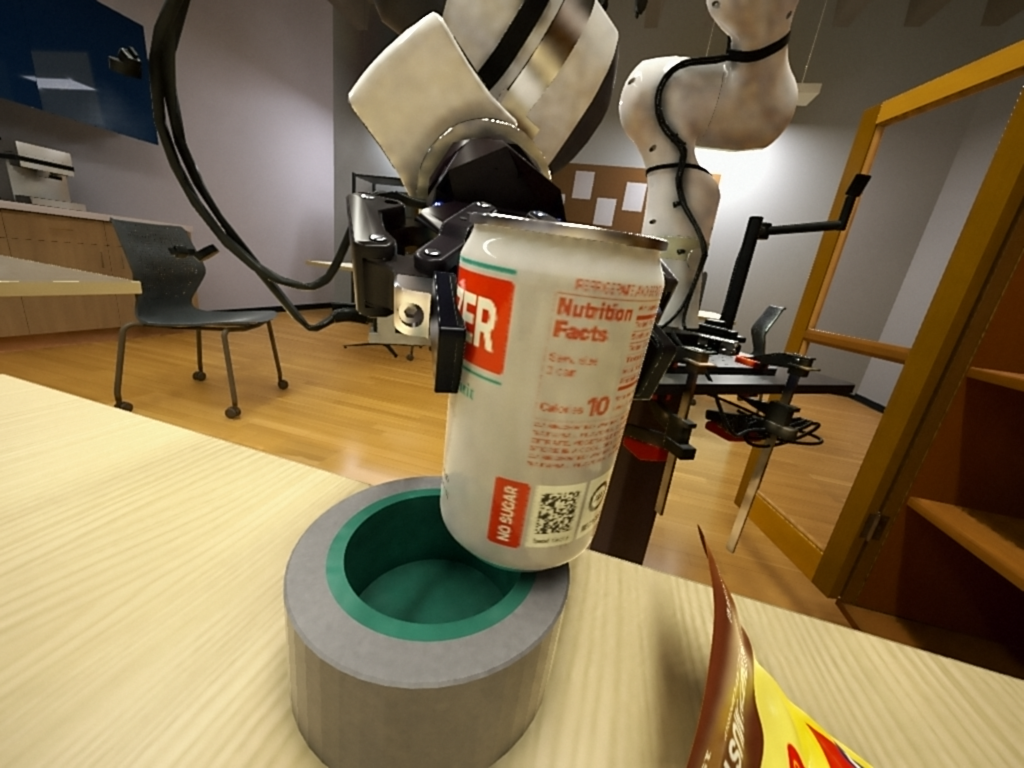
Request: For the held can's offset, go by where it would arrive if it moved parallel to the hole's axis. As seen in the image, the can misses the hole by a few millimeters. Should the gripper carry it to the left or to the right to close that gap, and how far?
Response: To the left, 27.0 mm

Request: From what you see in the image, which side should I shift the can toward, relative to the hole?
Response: The left

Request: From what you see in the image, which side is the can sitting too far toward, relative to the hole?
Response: The right

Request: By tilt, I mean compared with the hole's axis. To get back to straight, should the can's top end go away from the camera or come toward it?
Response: Away

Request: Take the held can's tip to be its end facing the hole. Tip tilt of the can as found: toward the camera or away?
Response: As found, the tip is tilted 5° away from the camera.

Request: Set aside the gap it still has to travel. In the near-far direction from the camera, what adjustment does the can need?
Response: Move it nearer the camera.

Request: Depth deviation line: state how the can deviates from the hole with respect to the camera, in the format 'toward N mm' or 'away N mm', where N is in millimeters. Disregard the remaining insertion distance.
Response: away 11.9 mm
